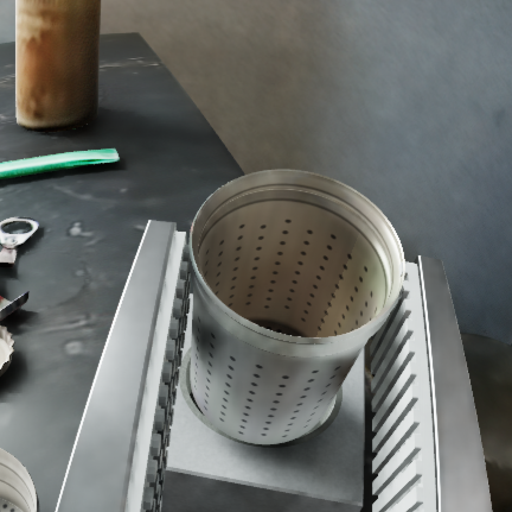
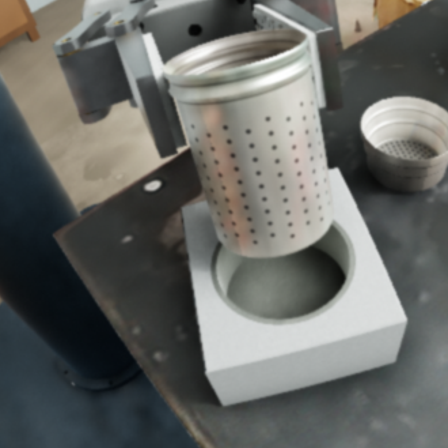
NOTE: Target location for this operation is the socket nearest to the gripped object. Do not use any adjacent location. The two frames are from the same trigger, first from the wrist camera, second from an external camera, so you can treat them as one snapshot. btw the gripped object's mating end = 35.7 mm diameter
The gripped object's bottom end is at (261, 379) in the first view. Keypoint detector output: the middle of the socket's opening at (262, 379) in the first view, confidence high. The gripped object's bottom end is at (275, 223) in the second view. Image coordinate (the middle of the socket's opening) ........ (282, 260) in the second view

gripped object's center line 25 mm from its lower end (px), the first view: (276, 328)
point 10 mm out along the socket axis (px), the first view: (268, 353)
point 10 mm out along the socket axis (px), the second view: (279, 239)
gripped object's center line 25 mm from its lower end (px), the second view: (258, 149)
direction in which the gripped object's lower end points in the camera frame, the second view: [0.27, 0.79, 0.54]
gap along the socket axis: 8.3 mm
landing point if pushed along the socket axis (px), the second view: (278, 240)
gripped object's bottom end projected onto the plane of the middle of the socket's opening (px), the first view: (256, 400)
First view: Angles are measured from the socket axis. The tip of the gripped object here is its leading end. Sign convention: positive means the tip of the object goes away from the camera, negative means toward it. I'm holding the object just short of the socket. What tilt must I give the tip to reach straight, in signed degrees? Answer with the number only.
-16
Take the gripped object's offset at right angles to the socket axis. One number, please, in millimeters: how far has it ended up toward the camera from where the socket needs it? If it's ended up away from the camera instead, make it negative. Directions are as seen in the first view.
+7.7 mm
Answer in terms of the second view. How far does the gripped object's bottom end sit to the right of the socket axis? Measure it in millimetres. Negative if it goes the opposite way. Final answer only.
-0.4
